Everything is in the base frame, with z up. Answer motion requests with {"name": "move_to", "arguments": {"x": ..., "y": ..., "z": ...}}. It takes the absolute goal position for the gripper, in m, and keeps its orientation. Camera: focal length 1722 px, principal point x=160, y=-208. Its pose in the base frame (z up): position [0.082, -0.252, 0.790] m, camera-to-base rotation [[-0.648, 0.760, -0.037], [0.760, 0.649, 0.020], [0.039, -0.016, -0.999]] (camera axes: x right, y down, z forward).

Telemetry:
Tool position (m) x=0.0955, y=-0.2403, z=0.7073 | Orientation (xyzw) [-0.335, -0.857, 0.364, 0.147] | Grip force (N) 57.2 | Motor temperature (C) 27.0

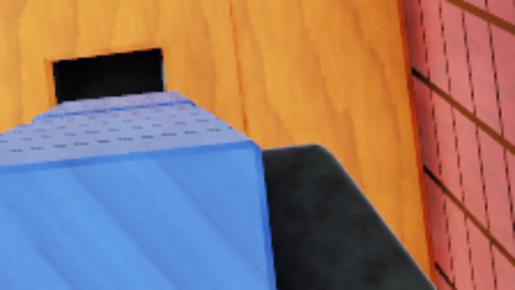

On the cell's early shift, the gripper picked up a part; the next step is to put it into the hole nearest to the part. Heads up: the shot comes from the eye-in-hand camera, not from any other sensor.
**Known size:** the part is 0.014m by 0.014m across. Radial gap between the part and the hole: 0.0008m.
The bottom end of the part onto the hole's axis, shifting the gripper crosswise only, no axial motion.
{"name": "move_to", "arguments": {"x": 0.0964, "y": -0.2410, "z": 0.7073}}
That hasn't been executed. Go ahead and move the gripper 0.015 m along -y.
{"name": "move_to", "arguments": {"x": 0.0955, "y": -0.2553, "z": 0.7073}}
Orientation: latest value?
[-0.335, -0.857, 0.364, 0.147]
